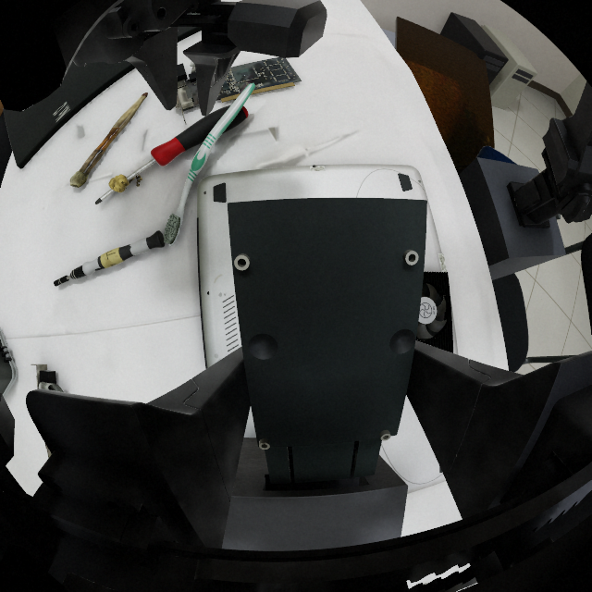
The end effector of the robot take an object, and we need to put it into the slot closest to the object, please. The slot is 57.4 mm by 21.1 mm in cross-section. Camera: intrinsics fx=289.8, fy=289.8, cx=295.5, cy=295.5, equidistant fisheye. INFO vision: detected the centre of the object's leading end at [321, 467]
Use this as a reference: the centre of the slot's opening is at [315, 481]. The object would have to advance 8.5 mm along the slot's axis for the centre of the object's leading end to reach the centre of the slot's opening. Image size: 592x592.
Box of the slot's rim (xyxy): [262, 469, 369, 490]
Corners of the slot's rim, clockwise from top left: [264, 474], [359, 469], [369, 484], [262, 490]
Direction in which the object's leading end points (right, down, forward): [0.04, 0.94, 0.33]
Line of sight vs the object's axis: 37°
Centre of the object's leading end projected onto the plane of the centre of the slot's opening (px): [321, 479]
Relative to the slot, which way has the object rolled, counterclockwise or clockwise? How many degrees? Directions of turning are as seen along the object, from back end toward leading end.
Clockwise, 2°
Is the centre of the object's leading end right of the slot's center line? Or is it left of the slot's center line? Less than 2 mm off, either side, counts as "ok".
Right
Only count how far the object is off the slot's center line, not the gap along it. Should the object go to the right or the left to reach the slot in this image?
The left
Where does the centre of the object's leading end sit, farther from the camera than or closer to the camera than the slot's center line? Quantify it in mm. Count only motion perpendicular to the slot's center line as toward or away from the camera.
Farther, 1.5 mm
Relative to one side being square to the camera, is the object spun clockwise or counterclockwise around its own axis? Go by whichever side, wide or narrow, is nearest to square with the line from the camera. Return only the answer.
Counterclockwise
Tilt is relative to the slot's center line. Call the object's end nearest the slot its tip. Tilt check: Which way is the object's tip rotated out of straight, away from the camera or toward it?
The tip is rotated 28° away from the camera.
